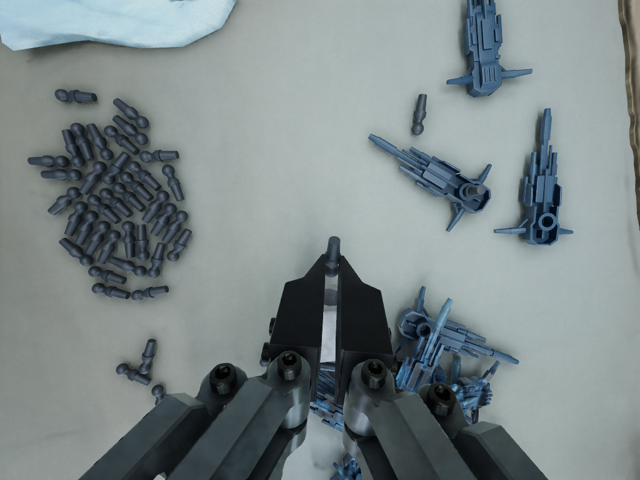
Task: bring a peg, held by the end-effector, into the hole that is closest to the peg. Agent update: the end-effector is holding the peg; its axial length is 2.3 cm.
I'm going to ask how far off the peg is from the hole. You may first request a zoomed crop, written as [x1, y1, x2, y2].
[250, 180, 400, 330]
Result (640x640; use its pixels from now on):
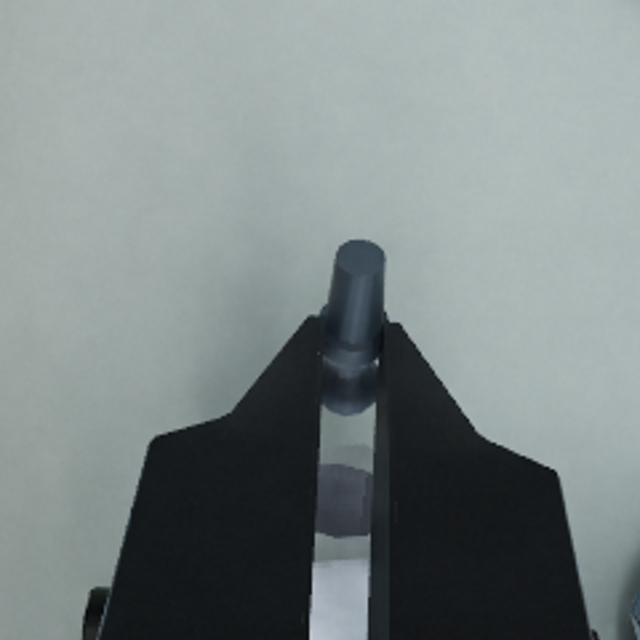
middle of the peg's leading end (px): (344, 402)
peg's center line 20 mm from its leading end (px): (358, 279)
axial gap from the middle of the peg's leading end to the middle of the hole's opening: 12.4 mm
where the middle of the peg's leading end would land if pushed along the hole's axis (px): (333, 494)

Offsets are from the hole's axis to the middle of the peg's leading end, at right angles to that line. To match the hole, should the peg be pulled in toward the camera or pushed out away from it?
Pulled in

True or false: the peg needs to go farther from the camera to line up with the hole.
False

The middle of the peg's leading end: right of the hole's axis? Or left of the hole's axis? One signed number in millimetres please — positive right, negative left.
-0.5

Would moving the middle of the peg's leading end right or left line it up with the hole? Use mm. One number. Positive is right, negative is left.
0.5

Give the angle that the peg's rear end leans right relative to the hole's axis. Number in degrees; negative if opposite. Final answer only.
0

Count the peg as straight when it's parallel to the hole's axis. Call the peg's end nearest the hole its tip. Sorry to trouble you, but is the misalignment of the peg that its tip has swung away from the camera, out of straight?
Yes

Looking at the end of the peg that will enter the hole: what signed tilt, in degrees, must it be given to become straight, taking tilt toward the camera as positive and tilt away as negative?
20°
